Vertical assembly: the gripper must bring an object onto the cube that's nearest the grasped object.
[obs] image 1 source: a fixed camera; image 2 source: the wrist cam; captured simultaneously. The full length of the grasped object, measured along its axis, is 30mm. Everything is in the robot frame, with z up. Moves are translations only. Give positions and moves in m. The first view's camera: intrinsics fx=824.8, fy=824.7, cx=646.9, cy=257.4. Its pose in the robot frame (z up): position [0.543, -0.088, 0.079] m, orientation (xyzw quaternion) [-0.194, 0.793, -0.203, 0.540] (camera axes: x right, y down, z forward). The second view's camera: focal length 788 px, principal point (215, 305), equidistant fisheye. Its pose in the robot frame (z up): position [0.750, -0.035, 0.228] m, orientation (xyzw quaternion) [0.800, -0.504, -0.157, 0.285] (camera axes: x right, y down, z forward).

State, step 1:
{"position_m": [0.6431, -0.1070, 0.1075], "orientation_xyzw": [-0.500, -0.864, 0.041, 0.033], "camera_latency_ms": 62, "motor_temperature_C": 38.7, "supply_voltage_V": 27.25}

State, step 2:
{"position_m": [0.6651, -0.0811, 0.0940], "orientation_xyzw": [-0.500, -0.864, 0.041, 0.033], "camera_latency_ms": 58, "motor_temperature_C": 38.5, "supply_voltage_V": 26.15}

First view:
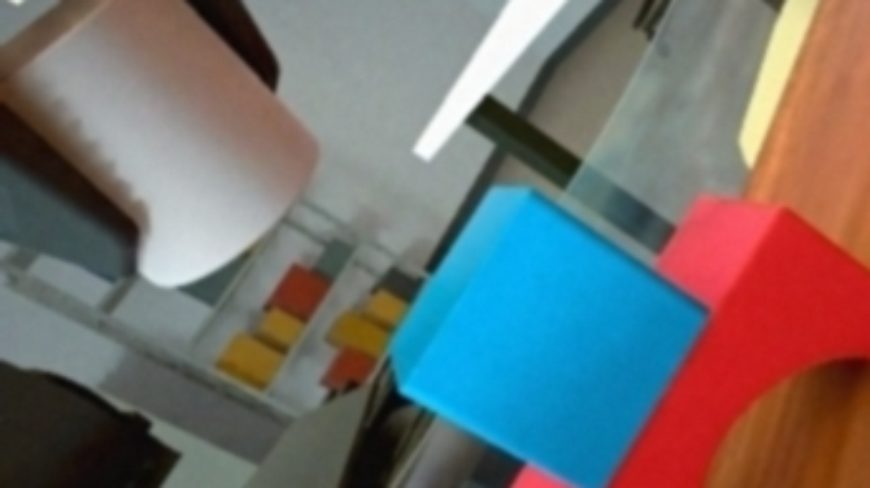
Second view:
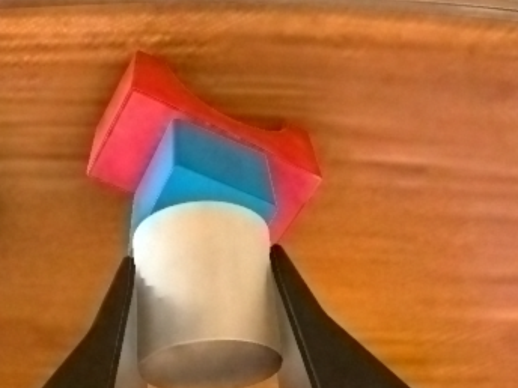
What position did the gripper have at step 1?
[0.6431, -0.1070, 0.1075]

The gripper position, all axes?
[0.6651, -0.0811, 0.0940]

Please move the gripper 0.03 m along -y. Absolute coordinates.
[0.6651, -0.1111, 0.0940]

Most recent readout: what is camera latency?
58 ms
